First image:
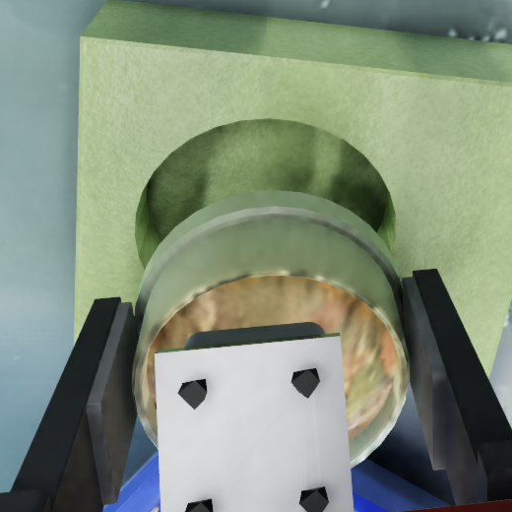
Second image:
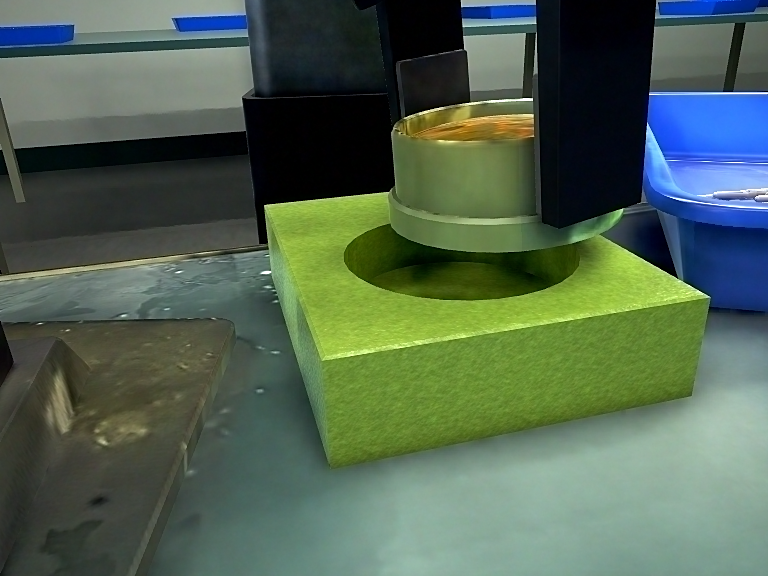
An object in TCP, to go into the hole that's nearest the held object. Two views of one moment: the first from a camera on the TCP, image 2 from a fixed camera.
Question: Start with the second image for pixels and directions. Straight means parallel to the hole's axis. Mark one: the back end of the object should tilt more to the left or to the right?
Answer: right
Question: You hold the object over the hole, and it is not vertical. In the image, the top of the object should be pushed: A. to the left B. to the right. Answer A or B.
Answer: B
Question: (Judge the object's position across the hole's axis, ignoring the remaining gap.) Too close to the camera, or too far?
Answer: Too far.
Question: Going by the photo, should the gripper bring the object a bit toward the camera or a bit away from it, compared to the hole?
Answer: A bit toward the camera, 9.7 mm.
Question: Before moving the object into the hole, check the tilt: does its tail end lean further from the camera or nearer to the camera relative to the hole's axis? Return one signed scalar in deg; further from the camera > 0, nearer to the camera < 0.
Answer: -1
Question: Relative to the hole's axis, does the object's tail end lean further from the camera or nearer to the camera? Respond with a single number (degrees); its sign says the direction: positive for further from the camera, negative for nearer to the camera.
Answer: -1
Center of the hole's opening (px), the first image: (266, 235)
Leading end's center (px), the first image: (271, 304)
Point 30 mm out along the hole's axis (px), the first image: (264, 308)
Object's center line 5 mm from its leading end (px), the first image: (272, 316)
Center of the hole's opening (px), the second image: (459, 250)
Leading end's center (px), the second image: (502, 213)
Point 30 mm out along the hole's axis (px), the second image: (461, 158)
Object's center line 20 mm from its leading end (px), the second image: (501, 153)
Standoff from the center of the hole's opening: 9.6 mm
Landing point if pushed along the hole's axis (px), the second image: (501, 241)
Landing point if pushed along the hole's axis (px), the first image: (272, 282)
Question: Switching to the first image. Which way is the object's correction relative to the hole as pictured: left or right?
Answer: Left
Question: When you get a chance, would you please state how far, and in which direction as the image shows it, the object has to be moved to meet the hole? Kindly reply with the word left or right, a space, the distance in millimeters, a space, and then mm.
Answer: left 2.0 mm
